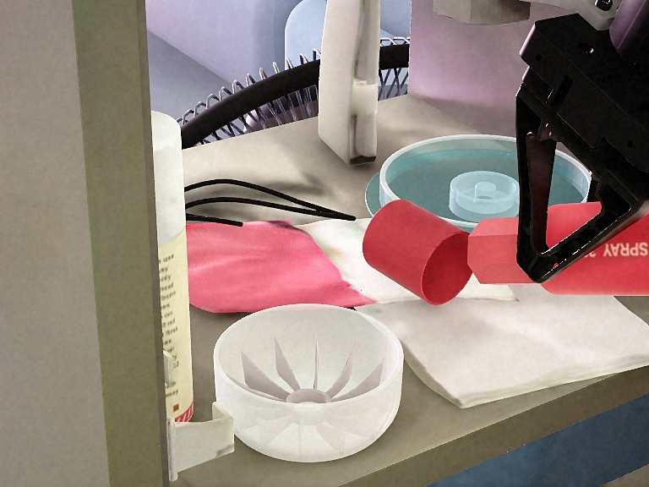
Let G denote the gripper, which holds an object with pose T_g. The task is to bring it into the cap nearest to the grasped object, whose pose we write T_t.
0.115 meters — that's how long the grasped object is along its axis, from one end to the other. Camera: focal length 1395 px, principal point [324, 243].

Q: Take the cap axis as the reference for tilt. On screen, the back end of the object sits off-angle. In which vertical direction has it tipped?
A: Up
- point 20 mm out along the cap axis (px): [484, 288]
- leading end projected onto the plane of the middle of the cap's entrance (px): [464, 237]
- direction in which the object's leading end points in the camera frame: [-0.64, 0.03, 0.77]
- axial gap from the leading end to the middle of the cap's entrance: 15 mm
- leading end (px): [490, 252]
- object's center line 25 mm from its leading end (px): [536, 250]
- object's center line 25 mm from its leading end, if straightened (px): [536, 277]
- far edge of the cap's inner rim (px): [468, 278]
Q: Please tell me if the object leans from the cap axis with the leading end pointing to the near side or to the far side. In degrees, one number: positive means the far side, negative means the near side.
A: 14
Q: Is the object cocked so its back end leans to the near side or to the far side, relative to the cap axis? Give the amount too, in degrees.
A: near side, 14°
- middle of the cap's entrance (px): [449, 268]
